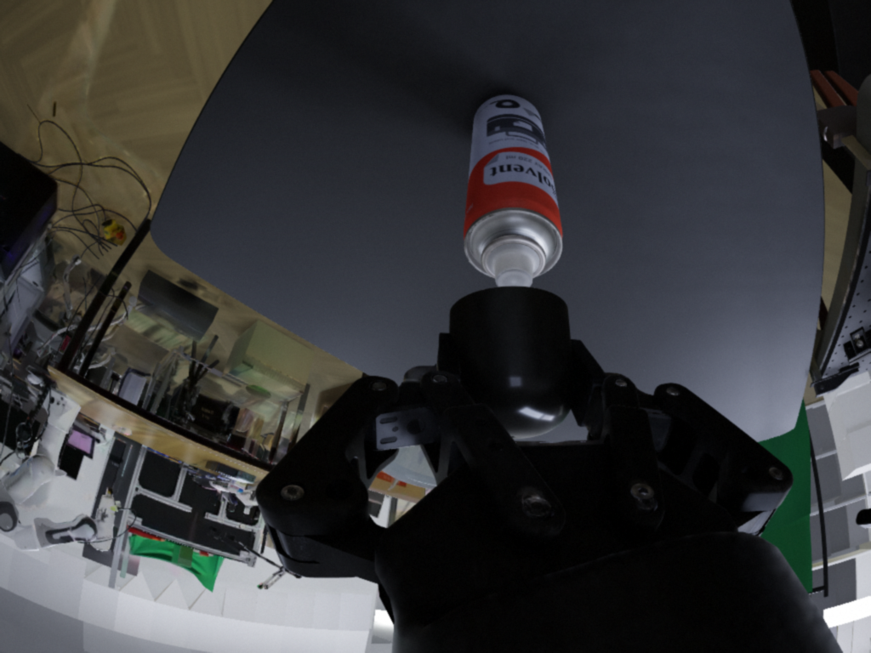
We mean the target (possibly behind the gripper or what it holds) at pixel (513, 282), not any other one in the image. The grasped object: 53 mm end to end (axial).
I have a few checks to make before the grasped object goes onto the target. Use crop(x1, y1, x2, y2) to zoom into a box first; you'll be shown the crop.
crop(400, 240, 630, 470)
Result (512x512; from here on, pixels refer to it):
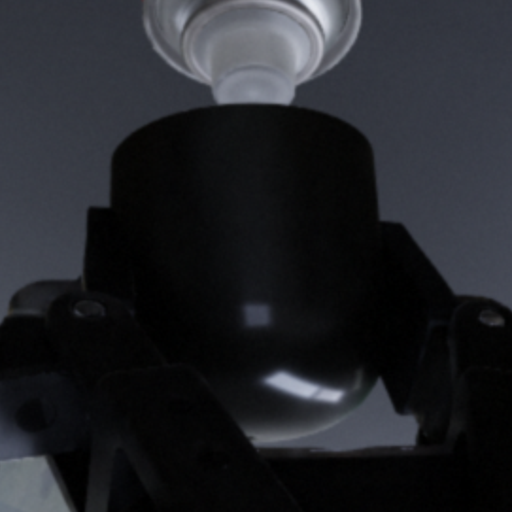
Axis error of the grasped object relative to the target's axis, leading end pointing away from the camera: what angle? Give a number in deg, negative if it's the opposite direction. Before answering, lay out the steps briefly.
If it were straight, the grasped object would be seen about 54° from end-on
It's seen about 65° from end-on
Its tail end leans 65 - 54 = 11° away from the camera, so its leading end points towards the camera
Final answer: -11
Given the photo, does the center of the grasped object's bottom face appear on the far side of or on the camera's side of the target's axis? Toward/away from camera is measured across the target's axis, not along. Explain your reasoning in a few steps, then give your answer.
Leading end at (242, 166), target at (253, 94)
Gap along the axis ≈ 20.0 mm
Pushed straight on, it lands at (242, 90)
Its miss has a component of 4.5 px towards the camera
Scale that way ≈ 3.09 px/mm
Offset = 4.5 / 3.09 = 1.5 mm
Final answer: Camera's side
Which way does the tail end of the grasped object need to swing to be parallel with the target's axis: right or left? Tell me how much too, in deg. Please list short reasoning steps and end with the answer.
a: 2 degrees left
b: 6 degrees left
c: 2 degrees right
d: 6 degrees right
Leading end at (242, 166)
50 mm back along its center line: (248, 421)
If it were straight, that would be at (237, 407)
The difference has a component of 11.5 px right
At about 5.73 px/mm, that's 11.5 / 5.73 = 2.0 mm
Its tail end leans asin(2.0 / 50) = 2° that way, so its leading end points left
Final answer: a
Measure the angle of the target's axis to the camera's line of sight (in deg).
49 degrees
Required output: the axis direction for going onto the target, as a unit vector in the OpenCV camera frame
[0.11, -0.83, 0.55]
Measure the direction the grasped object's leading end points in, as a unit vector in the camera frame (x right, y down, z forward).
[0.04, -0.92, 0.40]
